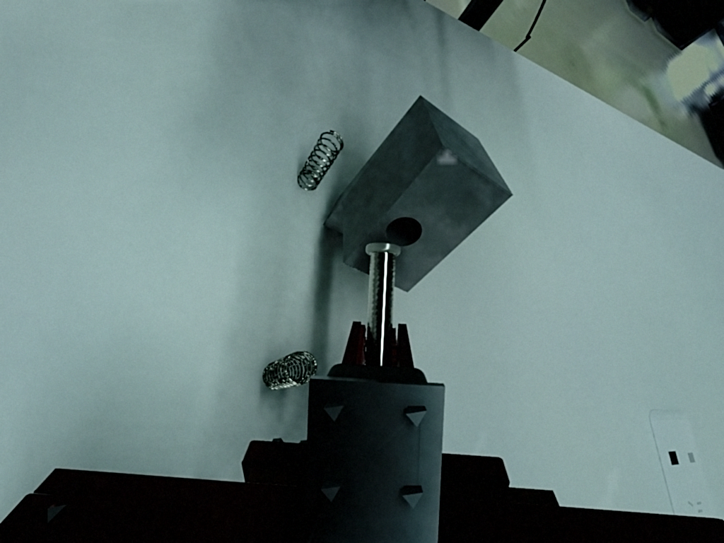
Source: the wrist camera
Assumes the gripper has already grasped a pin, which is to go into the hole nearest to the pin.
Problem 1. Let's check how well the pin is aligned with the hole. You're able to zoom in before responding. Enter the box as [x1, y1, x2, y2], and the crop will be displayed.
[270, 190, 500, 420]
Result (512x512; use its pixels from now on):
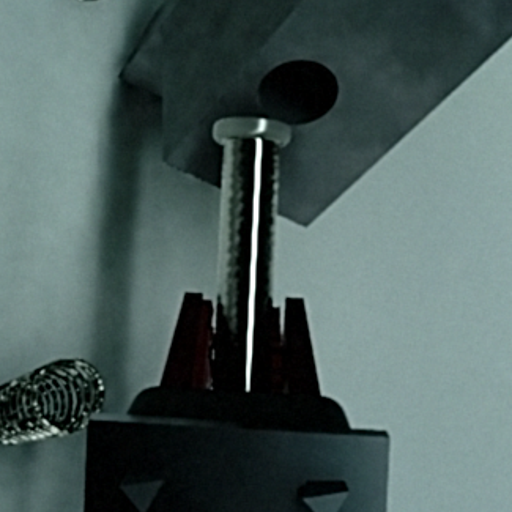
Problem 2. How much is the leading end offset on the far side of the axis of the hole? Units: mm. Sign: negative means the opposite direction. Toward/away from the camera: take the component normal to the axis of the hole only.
+0.5
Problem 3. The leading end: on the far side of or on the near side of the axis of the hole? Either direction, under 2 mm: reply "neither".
neither
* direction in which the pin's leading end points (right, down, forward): [0.05, -0.99, 0.16]
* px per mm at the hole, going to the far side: 3.6
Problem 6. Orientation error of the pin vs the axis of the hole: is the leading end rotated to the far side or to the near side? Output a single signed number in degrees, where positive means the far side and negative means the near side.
-36.0
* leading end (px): [252, 125]
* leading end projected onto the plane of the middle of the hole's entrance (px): [249, 103]
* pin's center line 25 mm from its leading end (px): [247, 240]
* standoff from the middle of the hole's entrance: 7.4 mm
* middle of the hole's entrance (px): [297, 93]
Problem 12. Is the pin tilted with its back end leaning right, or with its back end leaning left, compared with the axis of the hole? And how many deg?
10.8° left
